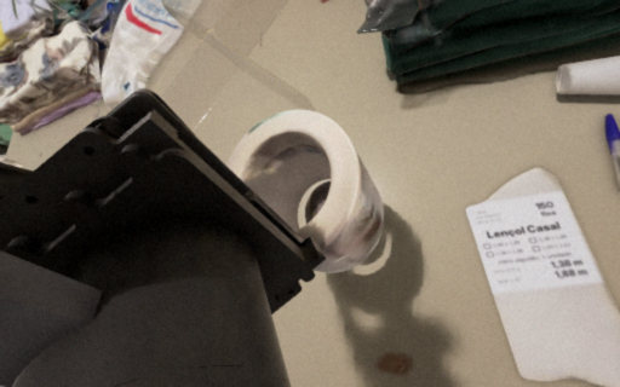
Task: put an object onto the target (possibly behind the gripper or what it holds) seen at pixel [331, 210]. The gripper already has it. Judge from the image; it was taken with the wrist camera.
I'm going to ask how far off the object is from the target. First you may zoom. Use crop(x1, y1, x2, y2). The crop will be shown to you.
crop(240, 100, 430, 290)
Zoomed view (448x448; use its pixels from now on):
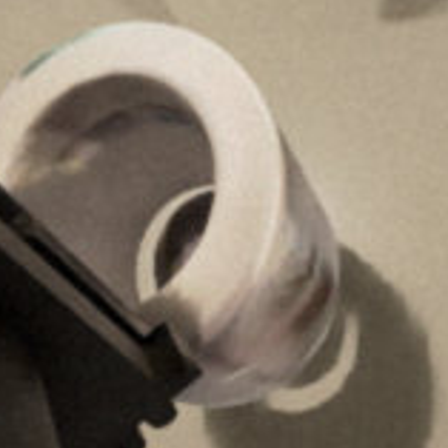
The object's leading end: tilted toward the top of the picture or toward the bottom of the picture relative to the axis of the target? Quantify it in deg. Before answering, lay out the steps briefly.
Leading end at (210, 267)
50 mm back along its center line: (169, 233)
If it were straight, that would be at (176, 241)
The difference has a component of 8.8 px toward the top of the picture
At about 2.55 px/mm, that's 8.8 / 2.55 = 3.5 mm
Its rear end leans asin(3.5 / 50) = 4° that way, so its leading end points toward the bottom of the picture
Answer: 4 degrees down
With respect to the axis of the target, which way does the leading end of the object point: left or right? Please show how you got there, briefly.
Leading end at (210, 267)
50 mm back along its center line: (169, 233)
If it were straight, that would be at (176, 241)
The difference has a component of 6.8 px left
At about 2.51 px/mm, that's 6.8 / 2.51 = 2.7 mm
Its rear end leans asin(2.7 / 50) = 3° that way, so its leading end points right
Answer: right
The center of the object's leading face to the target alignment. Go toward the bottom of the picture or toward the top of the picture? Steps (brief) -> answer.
Leading end at (210, 267), target at (216, 260)
Gap along the axis ≈ 5.4 mm
Pushed straight on, it lands at (213, 269)
Its miss has a component of 8.4 px toward the bottom of the picture
Scale that way ≈ 2.13 px/mm
Offset = 8.4 / 2.13 = 3.9 mm
Answer: up
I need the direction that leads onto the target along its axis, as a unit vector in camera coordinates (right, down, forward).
[0.33, 0.26, 0.91]
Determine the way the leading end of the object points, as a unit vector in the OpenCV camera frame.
[0.38, 0.32, 0.87]
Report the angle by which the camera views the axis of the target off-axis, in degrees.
19
